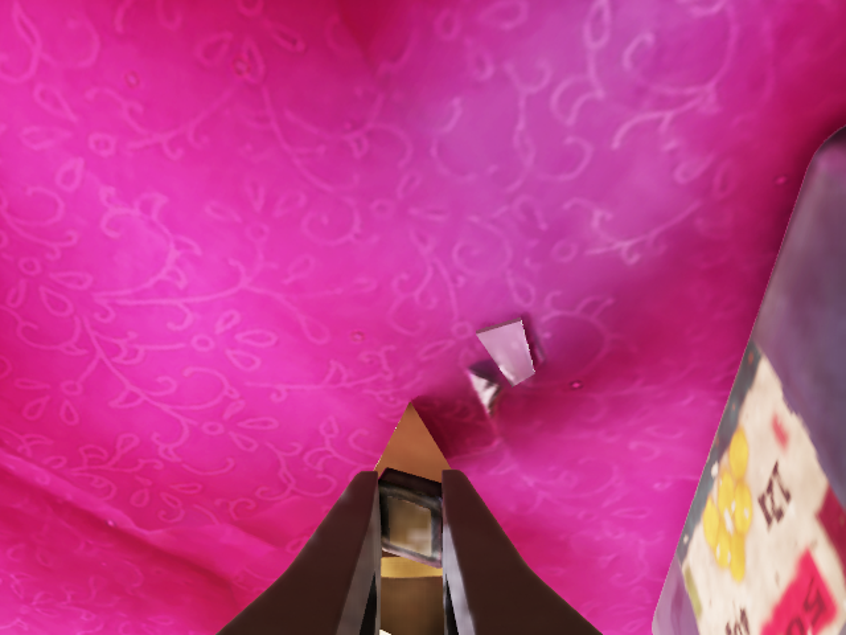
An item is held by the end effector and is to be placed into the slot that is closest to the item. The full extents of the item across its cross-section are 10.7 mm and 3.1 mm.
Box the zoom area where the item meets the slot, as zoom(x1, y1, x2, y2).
zoom(330, 440, 500, 610)
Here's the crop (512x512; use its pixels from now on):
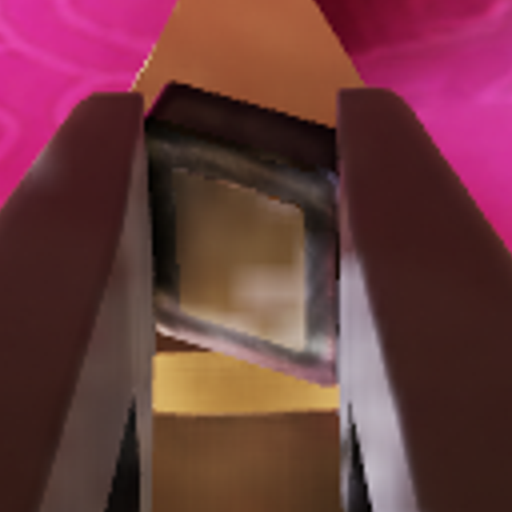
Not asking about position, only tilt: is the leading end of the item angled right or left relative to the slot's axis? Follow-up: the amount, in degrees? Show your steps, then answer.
Leading end at (254, 342)
10 mm back along its center line: (251, 209)
If it were straight, that would be at (252, 212)
The difference has a component of 1.5 px left
At about 20.1 px/mm, that's 1.5 / 20.1 = 0.1 mm
Its back end leans asin(0.1 / 10) = 1° that way, so its leading end points right
Answer: 1° right
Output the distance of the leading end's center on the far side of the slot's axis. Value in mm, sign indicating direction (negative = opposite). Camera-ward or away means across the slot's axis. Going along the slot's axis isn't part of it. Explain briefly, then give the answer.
Leading end at (254, 342), slot at (259, 380)
Gap along the axis ≈ 2.2 mm
Pushed straight in, it lands at (255, 369)
Its miss has a component of 11.2 px to the far side
Scale that way ≈ 15.84 px/mm
Offset = 11.2 / 15.84 = 0.7 mm
Answer: 0.7
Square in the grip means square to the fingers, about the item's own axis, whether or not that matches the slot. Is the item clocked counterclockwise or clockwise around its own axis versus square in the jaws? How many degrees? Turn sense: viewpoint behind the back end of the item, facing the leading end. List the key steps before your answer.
Across its leading end, its midline runs from (161, 312) to (350, 374)
Square in the fingers, that would run from (152, 344) to (357, 340)
So it's rolled about 23° clockwise
Answer: 23° clockwise
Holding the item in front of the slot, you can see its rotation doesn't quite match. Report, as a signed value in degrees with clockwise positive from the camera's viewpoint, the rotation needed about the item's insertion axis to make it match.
-25 degrees
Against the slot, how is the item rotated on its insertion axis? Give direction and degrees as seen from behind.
Clockwise 25°
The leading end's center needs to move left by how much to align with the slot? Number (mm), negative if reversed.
-0.2
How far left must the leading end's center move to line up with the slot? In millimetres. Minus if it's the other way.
-0.2
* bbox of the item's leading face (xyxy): [150, 292, 360, 395]
